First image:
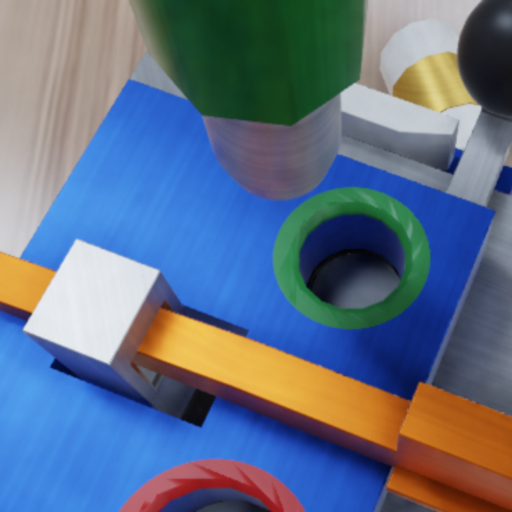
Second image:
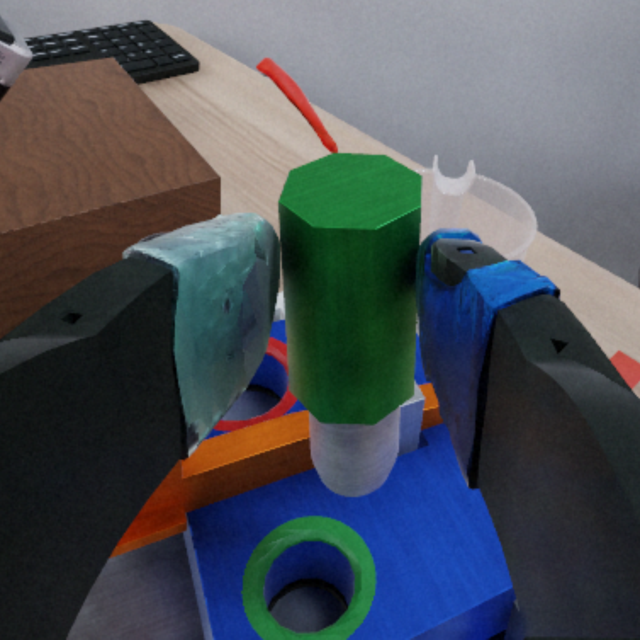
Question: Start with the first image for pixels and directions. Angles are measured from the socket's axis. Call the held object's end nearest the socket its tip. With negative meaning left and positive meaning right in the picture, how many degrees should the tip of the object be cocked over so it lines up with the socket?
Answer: 3°

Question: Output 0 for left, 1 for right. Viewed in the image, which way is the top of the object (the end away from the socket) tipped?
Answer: 1

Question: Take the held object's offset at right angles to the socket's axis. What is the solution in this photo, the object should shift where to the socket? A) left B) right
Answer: B

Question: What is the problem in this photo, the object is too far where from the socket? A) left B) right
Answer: A

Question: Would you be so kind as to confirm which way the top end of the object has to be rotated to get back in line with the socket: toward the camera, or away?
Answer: Away

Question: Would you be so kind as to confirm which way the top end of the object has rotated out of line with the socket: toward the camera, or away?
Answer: Toward

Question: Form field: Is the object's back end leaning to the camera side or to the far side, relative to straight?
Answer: The back end leans 4° to the camera side.

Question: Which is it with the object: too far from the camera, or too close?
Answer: Too far from the camera, 2.7 mm.
